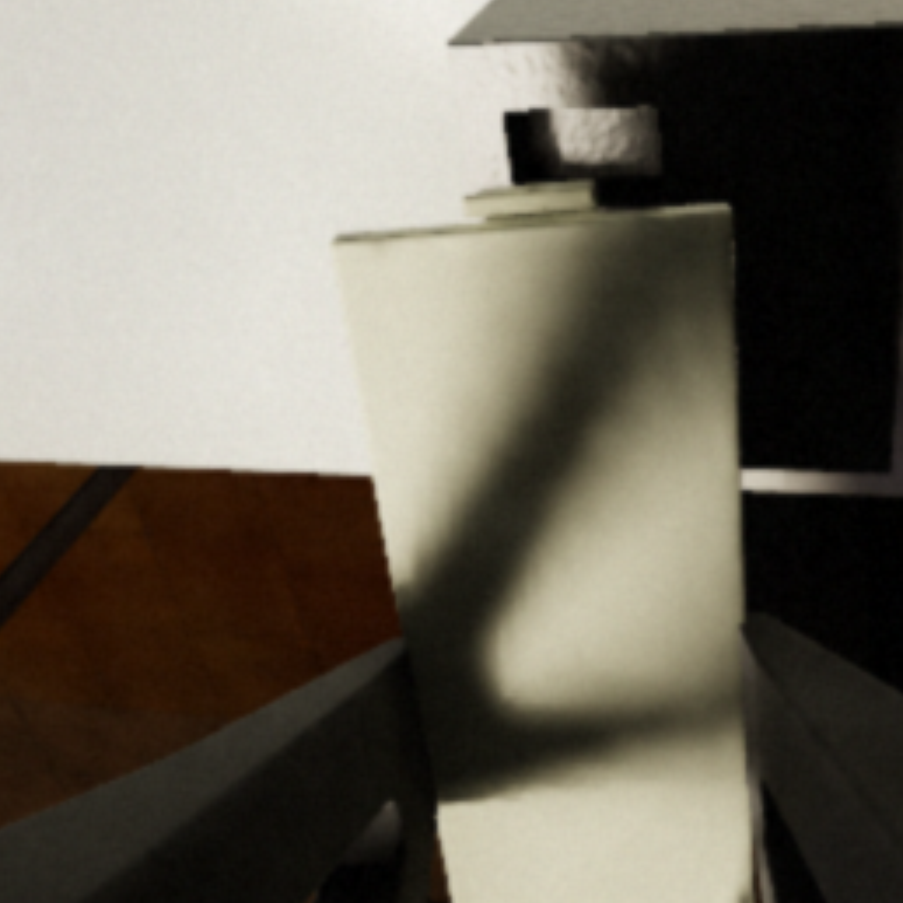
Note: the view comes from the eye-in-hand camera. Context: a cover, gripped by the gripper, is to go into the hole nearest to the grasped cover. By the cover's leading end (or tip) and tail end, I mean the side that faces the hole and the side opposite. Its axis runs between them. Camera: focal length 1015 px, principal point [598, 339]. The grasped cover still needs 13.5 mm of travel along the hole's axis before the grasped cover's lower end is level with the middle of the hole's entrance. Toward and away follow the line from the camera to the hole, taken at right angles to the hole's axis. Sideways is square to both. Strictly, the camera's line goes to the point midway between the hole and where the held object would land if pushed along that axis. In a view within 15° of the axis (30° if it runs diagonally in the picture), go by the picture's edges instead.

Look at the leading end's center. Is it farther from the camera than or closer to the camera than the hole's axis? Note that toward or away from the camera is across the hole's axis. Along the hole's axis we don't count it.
Closer
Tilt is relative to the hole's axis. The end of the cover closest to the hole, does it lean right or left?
It leans left.
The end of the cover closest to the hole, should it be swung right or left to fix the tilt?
It should be swung right.
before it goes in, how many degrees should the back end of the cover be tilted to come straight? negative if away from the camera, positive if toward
-13°
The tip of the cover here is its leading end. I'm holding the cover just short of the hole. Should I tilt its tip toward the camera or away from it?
Toward the camera.
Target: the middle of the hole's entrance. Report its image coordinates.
[583, 159]
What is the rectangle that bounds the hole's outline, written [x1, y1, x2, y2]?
[501, 106, 664, 208]
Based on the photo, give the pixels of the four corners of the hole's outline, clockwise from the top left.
[501, 111], [658, 106], [664, 206], [515, 208]
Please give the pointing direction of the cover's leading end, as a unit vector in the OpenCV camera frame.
[0.00, -0.37, 0.93]
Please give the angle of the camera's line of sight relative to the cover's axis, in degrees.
14°
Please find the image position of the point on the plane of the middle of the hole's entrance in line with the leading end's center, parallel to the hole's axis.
[570, 142]
